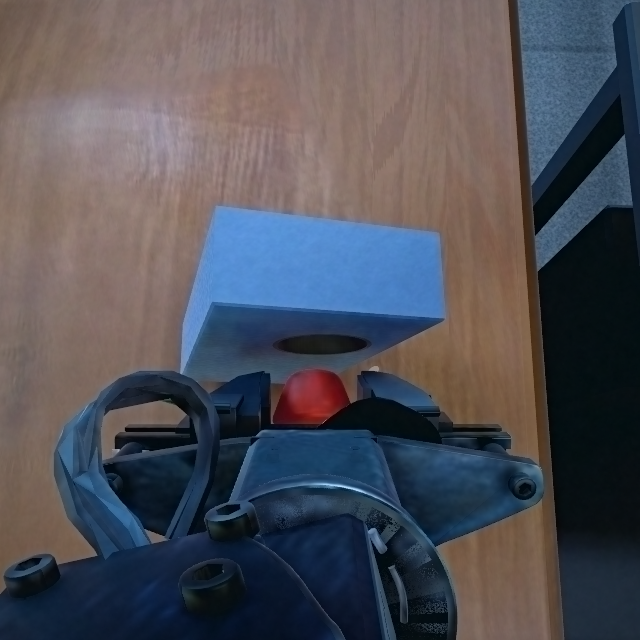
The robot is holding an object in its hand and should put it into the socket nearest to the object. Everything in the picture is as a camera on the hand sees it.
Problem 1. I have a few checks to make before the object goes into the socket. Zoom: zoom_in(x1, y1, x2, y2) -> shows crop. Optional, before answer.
zoom_in(180, 300, 390, 510)
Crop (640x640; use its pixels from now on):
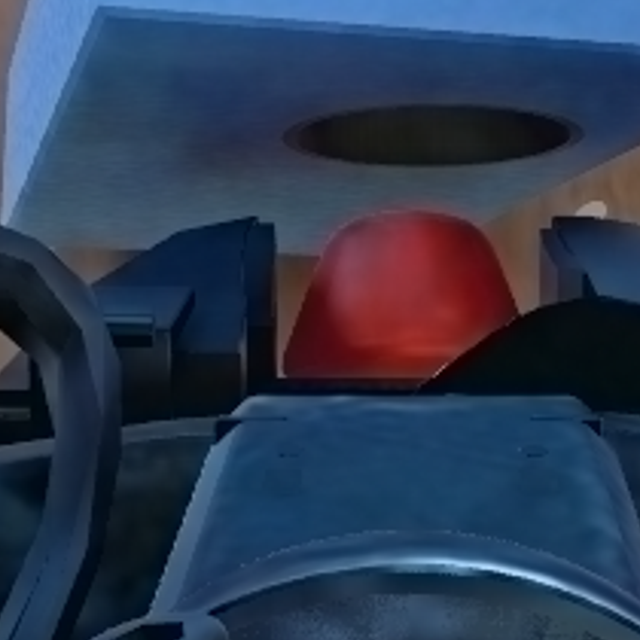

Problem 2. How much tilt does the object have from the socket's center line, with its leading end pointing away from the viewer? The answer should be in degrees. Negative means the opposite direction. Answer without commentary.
5

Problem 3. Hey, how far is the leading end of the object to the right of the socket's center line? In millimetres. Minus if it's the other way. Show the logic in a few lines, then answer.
Leading end at (408, 218), socket at (433, 138)
Gap along the axis ≈ 6.9 mm
Pushed straight in, it lands at (407, 154)
Its miss has a component of 25.2 px to the left
Scale that way ≈ 9.59 px/mm
Offset = 25.2 / 9.59 = 2.6 mm
Answer: -2.6

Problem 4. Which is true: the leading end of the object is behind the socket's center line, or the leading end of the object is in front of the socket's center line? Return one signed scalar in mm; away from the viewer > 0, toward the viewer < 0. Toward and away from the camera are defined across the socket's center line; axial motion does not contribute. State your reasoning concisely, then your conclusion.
Leading end at (408, 218), socket at (433, 138)
Gap along the axis ≈ 6.9 mm
Pushed straight in, it lands at (407, 154)
Its miss has a component of 15.5 px away from the viewer
Scale that way ≈ 2.01 px/mm
Offset = 15.5 / 2.01 = 7.7 mm
Answer: 7.7

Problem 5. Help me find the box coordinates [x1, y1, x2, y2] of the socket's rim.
[294, 106, 571, 165]

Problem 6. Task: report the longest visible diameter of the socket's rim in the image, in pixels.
276 px

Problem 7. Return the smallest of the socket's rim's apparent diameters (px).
59 px

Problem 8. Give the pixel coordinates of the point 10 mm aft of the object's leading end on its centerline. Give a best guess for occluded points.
(409, 312)

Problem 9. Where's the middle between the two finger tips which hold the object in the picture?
(410, 316)

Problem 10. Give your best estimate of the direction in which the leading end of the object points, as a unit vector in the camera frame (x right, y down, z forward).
[-0.01, -0.94, 0.34]

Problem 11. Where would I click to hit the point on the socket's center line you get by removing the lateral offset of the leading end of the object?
(433, 205)
